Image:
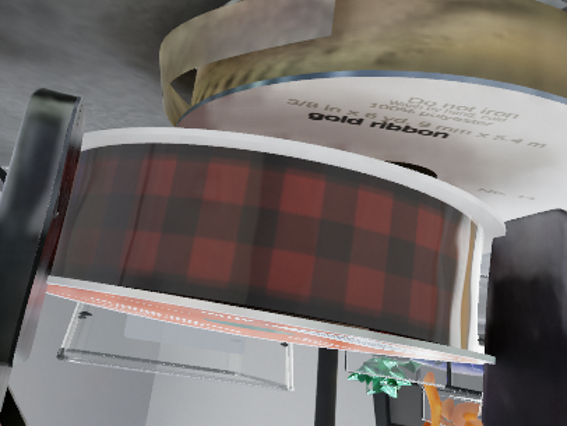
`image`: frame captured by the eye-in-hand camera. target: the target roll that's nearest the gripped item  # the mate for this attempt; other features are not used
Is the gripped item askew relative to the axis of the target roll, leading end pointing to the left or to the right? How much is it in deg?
Right, 1.2°

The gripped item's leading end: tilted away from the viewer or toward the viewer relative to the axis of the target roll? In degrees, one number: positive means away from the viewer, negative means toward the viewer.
0.1

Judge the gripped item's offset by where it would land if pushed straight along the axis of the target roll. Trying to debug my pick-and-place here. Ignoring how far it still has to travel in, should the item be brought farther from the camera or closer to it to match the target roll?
Closer

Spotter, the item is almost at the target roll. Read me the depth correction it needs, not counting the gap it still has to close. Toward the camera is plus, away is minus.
+3.8 mm
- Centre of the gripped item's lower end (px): (270, 210)
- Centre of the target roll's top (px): (328, 166)
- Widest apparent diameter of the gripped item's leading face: 466 px
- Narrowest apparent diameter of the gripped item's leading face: 110 px
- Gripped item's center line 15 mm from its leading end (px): (259, 276)
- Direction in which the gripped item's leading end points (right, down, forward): [0.16, -0.94, 0.30]
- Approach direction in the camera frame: [0.14, -0.94, 0.30]
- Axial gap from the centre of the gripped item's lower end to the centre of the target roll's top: 11.0 mm
